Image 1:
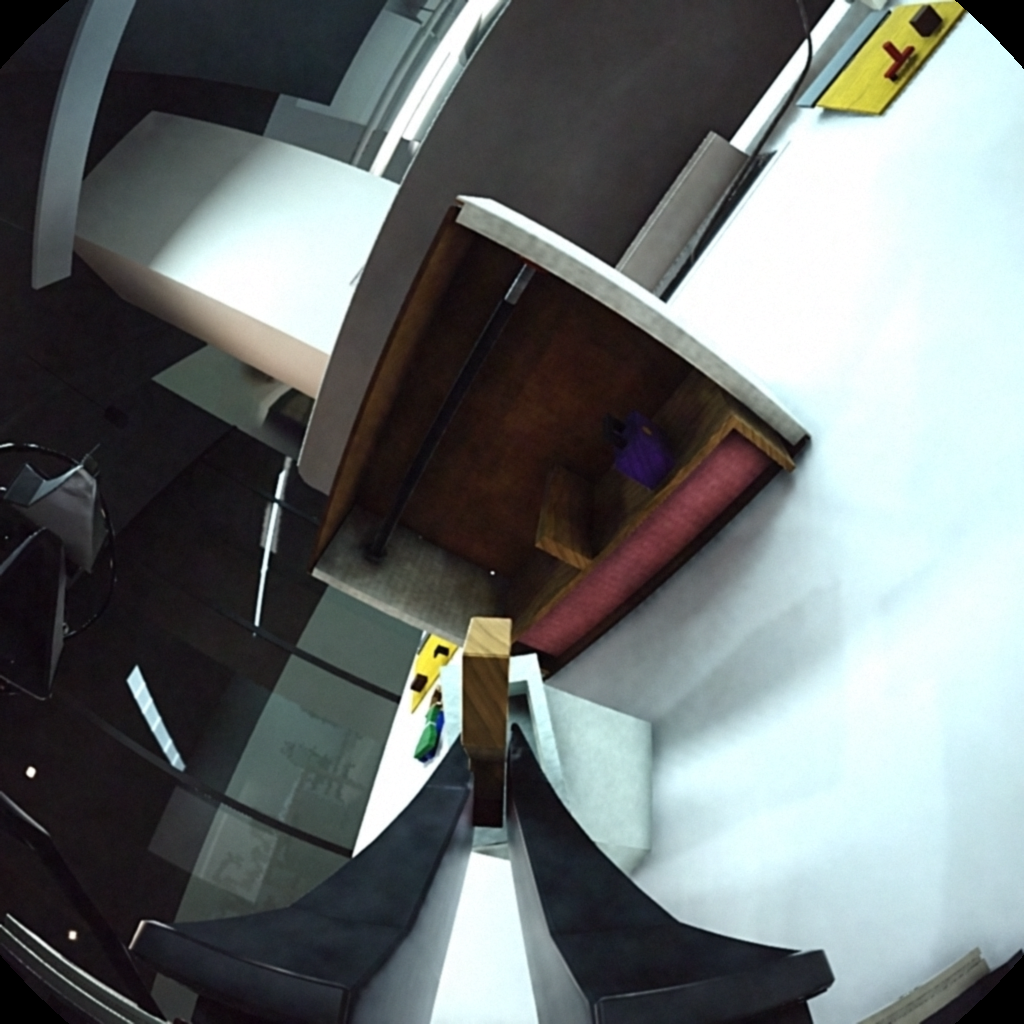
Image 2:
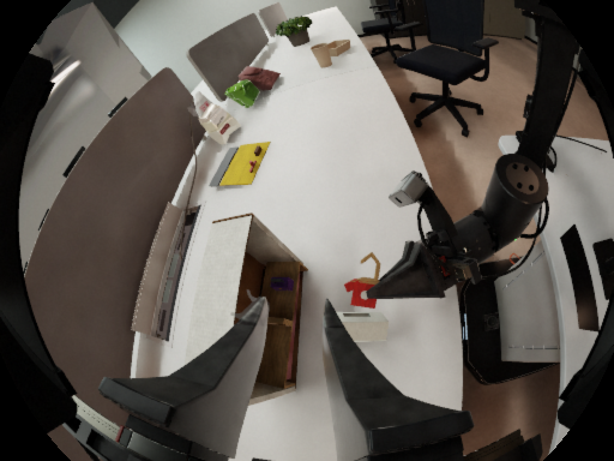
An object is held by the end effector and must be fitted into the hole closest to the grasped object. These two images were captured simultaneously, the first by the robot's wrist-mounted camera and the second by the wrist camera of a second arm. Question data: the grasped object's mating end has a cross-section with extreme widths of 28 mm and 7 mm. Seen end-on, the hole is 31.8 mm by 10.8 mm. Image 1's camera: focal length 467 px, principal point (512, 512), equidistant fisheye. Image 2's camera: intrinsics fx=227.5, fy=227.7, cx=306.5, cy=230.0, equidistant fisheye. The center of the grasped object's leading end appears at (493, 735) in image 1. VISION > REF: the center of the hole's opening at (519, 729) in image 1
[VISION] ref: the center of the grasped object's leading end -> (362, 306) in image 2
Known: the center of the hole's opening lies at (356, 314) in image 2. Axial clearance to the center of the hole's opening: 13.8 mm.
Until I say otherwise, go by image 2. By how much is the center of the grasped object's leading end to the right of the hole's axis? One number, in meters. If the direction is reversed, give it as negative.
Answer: 0.0060
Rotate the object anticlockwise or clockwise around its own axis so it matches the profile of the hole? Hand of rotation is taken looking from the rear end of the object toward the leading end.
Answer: anticlockwise
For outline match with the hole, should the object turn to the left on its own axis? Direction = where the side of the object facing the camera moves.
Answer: no
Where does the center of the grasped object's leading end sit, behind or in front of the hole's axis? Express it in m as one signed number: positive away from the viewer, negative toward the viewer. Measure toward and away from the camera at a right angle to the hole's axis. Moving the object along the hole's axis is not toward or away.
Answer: -0.0067
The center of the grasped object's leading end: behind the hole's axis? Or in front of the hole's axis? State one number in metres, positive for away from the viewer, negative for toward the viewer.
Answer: -0.0067
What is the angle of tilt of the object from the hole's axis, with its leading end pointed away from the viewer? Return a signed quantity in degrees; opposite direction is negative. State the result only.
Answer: -1
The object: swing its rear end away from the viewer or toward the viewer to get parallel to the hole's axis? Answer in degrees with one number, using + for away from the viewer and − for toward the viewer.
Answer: -1
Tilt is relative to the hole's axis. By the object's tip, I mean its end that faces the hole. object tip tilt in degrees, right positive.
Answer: -5
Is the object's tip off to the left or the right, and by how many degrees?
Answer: The left, 5°
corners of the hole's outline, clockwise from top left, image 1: (493, 684), (527, 679), (547, 776), (509, 783)
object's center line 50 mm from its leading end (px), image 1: (488, 680)
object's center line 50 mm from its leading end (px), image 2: (370, 262)
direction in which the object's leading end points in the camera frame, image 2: [-0.13, 0.99, 0.00]
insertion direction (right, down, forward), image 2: [-0.04, 1.00, 0.00]
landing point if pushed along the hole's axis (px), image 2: (361, 317)
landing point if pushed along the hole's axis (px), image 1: (495, 747)
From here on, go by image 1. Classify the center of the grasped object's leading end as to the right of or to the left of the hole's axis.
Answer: left
